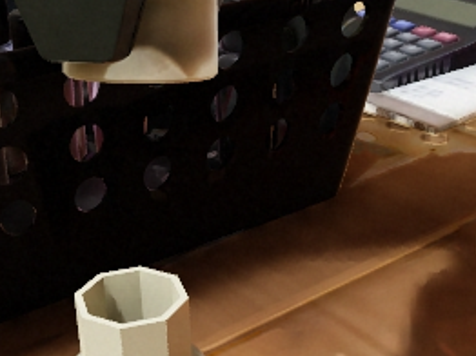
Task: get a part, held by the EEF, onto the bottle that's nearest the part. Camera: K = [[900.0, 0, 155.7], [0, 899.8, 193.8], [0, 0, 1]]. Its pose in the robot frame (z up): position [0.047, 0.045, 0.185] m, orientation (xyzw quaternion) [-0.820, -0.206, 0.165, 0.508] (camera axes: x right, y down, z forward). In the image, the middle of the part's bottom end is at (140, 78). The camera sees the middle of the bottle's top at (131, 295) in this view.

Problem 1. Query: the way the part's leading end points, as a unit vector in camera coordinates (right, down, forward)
[0.00, 0.98, 0.20]
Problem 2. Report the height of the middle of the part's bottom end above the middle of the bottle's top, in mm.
43.5
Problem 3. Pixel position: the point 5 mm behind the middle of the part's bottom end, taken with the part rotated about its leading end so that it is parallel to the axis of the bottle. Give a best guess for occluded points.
(138, 50)
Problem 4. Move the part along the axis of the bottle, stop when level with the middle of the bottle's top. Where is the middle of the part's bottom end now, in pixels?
(156, 289)
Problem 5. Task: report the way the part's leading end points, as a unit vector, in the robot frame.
[0.07, -0.24, -0.97]
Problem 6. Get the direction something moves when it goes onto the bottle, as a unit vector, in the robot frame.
[0.00, 0.00, -1.00]
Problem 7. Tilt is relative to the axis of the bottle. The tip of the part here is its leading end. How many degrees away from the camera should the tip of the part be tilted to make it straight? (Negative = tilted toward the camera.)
14.0°
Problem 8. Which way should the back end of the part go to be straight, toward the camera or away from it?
Toward the camera, by 14.0°.
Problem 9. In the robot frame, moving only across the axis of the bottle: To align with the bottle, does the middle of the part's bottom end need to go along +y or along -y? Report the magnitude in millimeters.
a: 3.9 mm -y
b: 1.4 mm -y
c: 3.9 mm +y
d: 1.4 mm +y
a
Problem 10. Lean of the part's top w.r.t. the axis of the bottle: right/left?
Right
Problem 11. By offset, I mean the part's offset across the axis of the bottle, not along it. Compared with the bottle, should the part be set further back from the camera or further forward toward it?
Further forward
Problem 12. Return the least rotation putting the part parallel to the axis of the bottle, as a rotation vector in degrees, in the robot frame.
[14, 4, 0]
